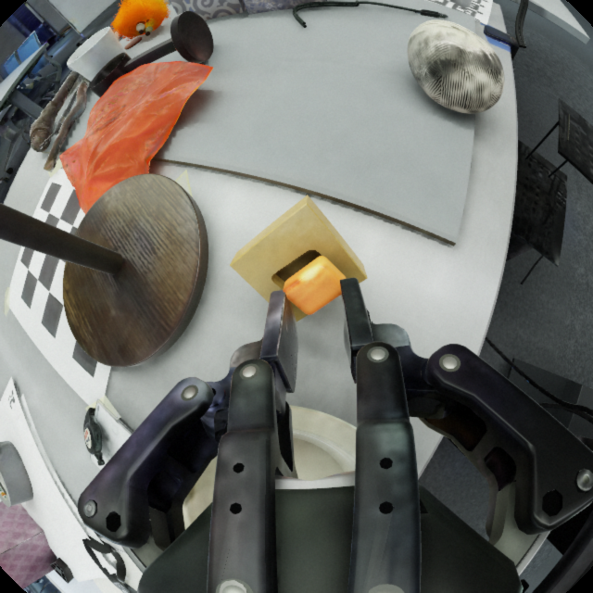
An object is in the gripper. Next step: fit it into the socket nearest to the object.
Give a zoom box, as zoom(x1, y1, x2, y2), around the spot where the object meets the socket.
zoom(250, 210, 390, 350)
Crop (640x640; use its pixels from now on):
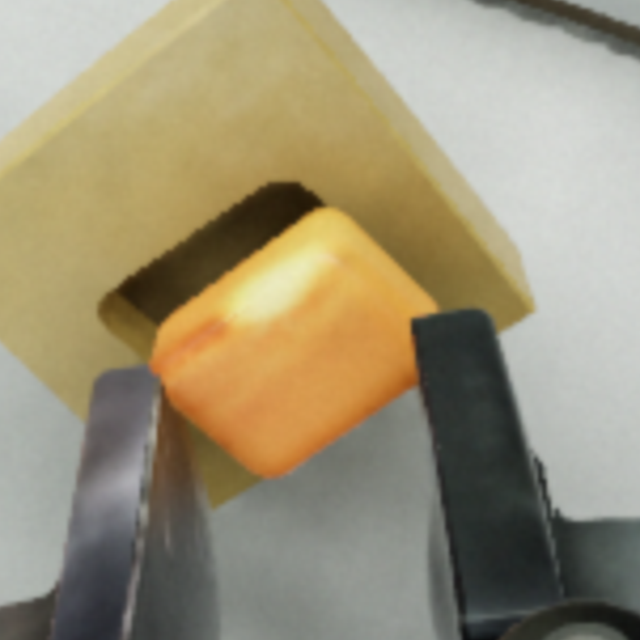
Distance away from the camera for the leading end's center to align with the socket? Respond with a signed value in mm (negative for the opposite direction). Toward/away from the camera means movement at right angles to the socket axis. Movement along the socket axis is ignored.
+1.0
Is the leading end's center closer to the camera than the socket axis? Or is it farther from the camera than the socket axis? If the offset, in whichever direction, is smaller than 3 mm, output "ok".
ok
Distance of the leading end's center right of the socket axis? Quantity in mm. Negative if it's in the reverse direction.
+3.9
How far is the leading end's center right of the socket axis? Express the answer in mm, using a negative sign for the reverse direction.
+3.9
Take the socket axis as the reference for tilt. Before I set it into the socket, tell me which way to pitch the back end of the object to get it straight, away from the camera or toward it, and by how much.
Away from the camera by 9°
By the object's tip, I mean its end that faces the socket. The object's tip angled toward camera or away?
away
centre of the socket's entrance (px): [254, 305]
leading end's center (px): [295, 315]
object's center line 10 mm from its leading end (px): [300, 358]
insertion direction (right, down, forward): [0.06, -0.57, 0.82]
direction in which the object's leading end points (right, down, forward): [0.01, -0.43, 0.90]
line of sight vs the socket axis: 31°
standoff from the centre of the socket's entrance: 3.1 mm
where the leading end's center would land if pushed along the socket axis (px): [295, 298]
